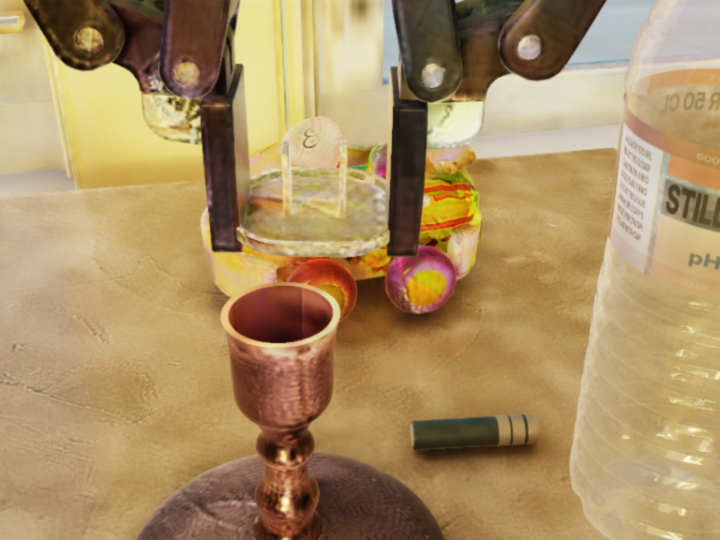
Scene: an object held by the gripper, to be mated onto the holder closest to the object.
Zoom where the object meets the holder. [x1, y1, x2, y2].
[130, 110, 480, 460]
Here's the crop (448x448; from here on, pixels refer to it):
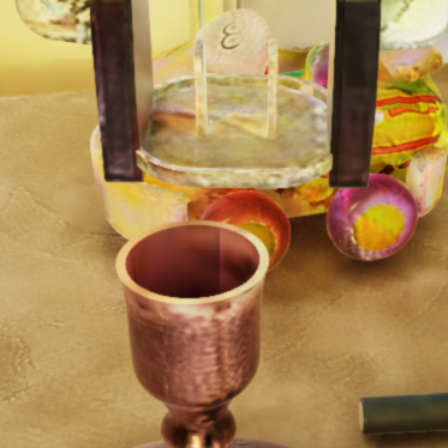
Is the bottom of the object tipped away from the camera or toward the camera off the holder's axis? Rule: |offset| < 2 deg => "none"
Away
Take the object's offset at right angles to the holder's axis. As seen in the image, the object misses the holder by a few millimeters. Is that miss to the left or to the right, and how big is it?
To the right, 9.0 mm
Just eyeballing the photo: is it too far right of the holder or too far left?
It's too far right.
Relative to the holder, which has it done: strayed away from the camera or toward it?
toward
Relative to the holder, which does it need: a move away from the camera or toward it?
away
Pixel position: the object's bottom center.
(237, 136)
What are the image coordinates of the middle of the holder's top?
(192, 259)
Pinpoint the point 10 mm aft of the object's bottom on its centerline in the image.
(236, 87)
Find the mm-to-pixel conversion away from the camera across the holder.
2.8
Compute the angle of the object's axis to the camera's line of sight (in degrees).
58 deg
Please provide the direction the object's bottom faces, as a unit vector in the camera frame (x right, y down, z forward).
[-0.01, 0.82, 0.58]
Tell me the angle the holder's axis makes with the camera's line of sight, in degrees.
57 deg
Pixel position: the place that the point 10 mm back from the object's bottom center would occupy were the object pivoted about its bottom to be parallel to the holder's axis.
(236, 85)
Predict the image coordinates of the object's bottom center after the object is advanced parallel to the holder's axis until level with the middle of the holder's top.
(239, 266)
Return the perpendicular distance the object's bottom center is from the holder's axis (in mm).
9.4 mm
